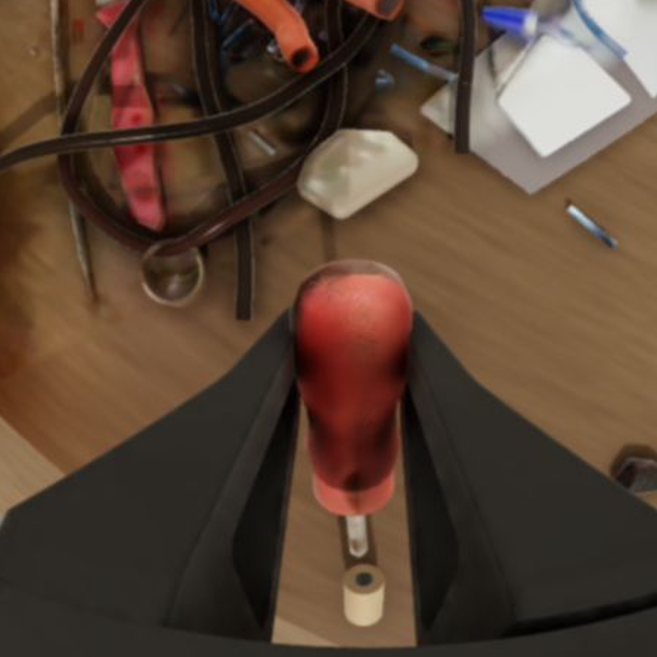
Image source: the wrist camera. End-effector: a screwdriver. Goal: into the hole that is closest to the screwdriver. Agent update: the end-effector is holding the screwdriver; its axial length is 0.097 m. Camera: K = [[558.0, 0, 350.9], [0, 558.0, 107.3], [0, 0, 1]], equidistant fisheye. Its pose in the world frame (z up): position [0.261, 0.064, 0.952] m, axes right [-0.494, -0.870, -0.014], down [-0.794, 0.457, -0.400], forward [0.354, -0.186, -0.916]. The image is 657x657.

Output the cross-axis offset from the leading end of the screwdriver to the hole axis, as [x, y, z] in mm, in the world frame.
[2.0, -2.8, -4.5]

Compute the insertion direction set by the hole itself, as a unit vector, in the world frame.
[-0.72, 0.41, -0.57]

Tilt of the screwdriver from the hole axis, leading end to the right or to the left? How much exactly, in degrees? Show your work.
Leading end at (359, 554)
50 mm back along its center line: (356, 448)
If it were straight, that would be at (359, 437)
The difference has a component of 2.4 px to the left
At about 4.58 px/mm, that's 2.4 / 4.58 = 0.5 mm
Its tail end leans asin(0.5 / 50) = 1° that way, so its leading end points to the right
Answer: right, 1°

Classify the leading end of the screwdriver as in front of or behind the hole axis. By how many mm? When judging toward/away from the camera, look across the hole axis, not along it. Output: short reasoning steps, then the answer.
Leading end at (359, 554), hole at (364, 579)
Gap along the axis ≈ 23.9 mm
Pushed straight in, it lands at (359, 593)
Its miss has a component of 13.9 px toward the viewer
Scale that way ≈ 2.53 px/mm
Offset = 13.9 / 2.53 = 5.5 mm
Answer: in front, 5.5 mm

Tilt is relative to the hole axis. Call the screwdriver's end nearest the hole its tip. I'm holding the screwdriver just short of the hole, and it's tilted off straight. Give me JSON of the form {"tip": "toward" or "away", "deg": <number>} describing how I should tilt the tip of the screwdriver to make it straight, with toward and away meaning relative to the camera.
{"tip": "toward", "deg": 4}

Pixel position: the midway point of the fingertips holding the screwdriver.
(352, 331)

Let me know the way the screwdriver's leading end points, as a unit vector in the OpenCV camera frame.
[0.02, 0.97, 0.26]

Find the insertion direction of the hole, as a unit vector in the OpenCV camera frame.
[0.01, 0.98, 0.19]

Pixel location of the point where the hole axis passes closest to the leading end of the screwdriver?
(364, 539)
